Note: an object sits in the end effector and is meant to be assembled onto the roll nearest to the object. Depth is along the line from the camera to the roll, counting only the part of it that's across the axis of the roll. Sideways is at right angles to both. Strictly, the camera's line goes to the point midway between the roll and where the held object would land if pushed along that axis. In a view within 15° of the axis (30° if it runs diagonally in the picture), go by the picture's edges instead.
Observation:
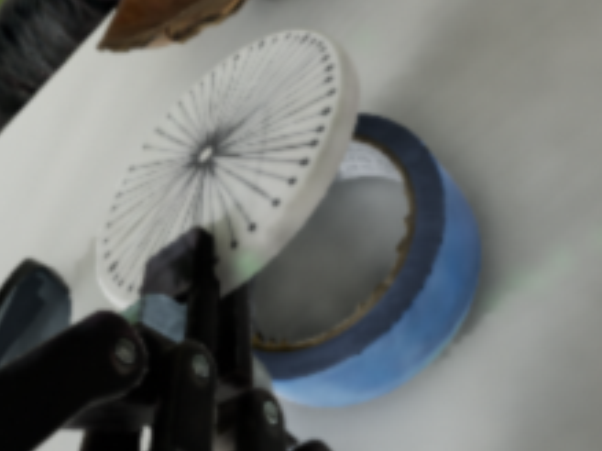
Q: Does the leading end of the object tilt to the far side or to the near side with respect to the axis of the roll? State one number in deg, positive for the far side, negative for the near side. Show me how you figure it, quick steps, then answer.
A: Leading end at [221, 170]
10 mm back along its center line: [199, 151]
If it were straight, that would be at [200, 153]
The difference has a component of 2.0 px to the far side
At about 1.71 px/mm, that's 2.0 / 1.71 = 1.2 mm
Its rear end leans asin(1.2 / 10) = 7° that way, so its leading end points to the near side
So: -7
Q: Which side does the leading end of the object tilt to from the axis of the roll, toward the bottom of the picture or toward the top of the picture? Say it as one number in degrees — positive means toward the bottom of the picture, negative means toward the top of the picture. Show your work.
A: Leading end at [221, 170]
10 mm back along its center line: [199, 151]
If it were straight, that would be at [200, 153]
The difference has a component of 0.4 px toward the top of the picture
At about 3.23 px/mm, that's 0.4 / 3.23 = 0.1 mm
Its rear end leans asin(0.1 / 10) = 1° that way, so its leading end points toward the bottom of the picture
So: 1
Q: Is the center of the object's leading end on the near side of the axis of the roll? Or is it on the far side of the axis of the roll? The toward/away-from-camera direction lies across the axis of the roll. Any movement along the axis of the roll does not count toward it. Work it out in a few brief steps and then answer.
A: Leading end at [221, 170], roll at [298, 232]
Gap along the axis ≈ 26.8 mm
Pushed straight on, it lands at [270, 210]
Its miss has a component of 35.1 px to the far side
Scale that way ≈ 2.04 px/mm
Offset = 35.1 / 2.04 = 17.2 mm
So: Far side
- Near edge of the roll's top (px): [401, 317]
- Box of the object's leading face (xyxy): [112, 44, 362, 320]
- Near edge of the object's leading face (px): [300, 234]
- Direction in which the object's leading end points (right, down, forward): [0.67, 0.56, 0.49]
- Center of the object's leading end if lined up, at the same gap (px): [247, 190]
